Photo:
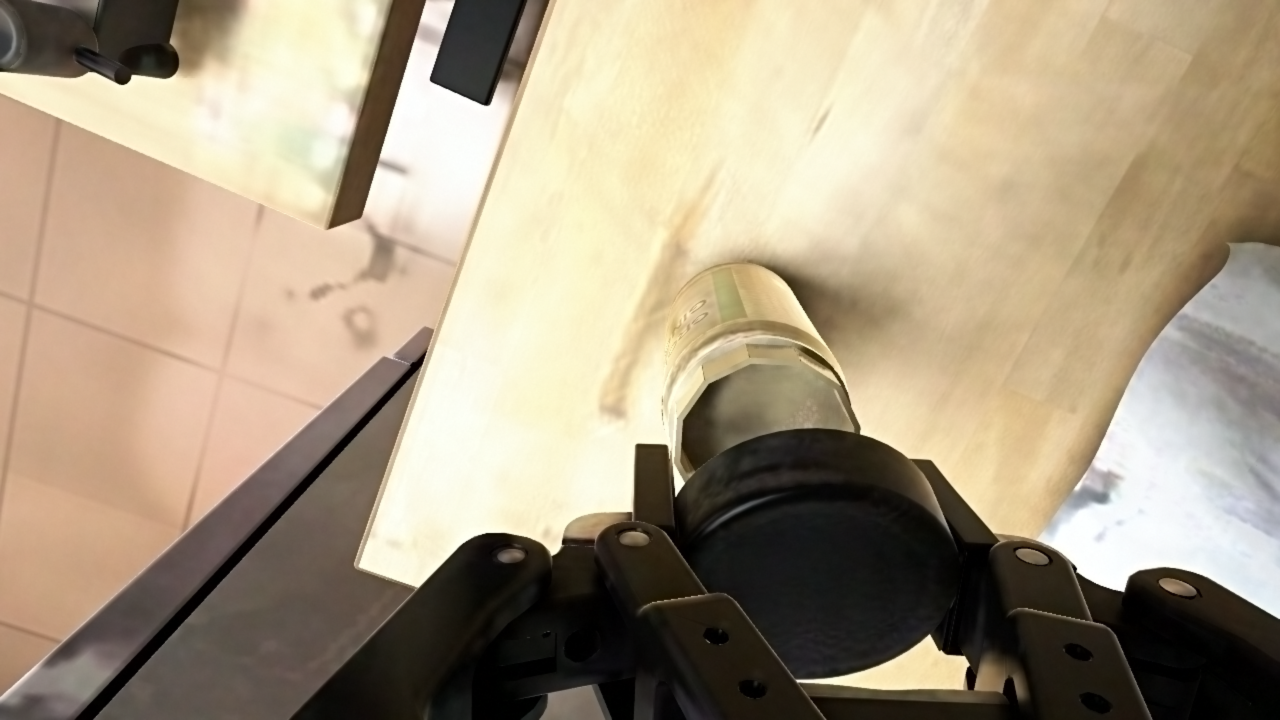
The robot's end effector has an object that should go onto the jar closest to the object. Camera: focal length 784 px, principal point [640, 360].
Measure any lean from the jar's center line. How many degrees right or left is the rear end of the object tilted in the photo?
5° left.
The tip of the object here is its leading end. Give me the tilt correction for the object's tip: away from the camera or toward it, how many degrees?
Away from the camera, 14°
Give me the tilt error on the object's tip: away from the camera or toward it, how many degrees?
Toward the camera, 14°
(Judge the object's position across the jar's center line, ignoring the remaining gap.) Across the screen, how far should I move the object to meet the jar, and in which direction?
1.1 mm to the left
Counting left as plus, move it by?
1.1 mm
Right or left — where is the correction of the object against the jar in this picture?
Left
